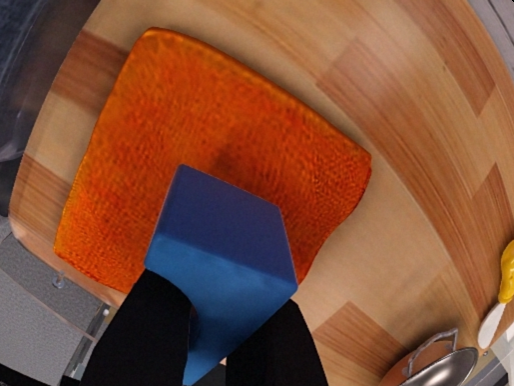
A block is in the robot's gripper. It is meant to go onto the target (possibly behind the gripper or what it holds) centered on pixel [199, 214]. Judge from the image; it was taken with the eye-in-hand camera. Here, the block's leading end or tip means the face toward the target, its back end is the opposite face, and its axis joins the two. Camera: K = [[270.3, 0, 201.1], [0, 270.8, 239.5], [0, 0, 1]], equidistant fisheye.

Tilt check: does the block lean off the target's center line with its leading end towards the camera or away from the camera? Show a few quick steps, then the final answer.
Leading end at [190, 258]
10 mm back along its center line: [187, 281]
If it were straight, that would be at [186, 276]
The difference has a component of 5.7 px away from the camera
At about 2.78 px/mm, that's 5.7 / 2.78 = 2.1 mm
Its back end leans asin(2.1 / 10) = 12° that way, so its leading end points towards the camera
Final answer: towards
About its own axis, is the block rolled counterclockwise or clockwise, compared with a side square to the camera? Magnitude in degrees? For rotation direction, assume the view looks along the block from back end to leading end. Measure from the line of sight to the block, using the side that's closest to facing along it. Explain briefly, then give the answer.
Across its leading end, its midline runs from [146, 242] to [232, 274]
Square to the camera, that would run from [144, 251] to [237, 265]
So it's rolled about 15° clockwise
Final answer: 15 deg clockwise
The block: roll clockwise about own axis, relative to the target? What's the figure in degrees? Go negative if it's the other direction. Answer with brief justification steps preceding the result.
Across its leading end, its midline runs from [146, 242] to [232, 274]
Matched to the target, that would run from [147, 239] to [231, 275]
So it's rolled about 4° counterclockwise
Final answer: -4
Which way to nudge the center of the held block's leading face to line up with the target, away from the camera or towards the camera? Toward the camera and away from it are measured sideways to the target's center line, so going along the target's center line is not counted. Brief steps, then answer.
Leading end at [190, 258], target at [199, 214]
Gap along the axis ≈ 17.0 mm
Pushed straight on, it lands at [196, 235]
Its miss has a component of 21.2 px away from the camera
Scale that way ≈ 2.47 px/mm
Offset = 21.2 / 2.47 = 8.6 mm
Final answer: towards
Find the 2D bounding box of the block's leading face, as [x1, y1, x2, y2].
[127, 160, 282, 318]
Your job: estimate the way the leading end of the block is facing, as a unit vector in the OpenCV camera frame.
[0.08, -0.63, 0.78]
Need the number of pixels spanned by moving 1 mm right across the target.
2.8
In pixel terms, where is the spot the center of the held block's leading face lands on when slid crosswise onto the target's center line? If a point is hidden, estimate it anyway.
[194, 234]
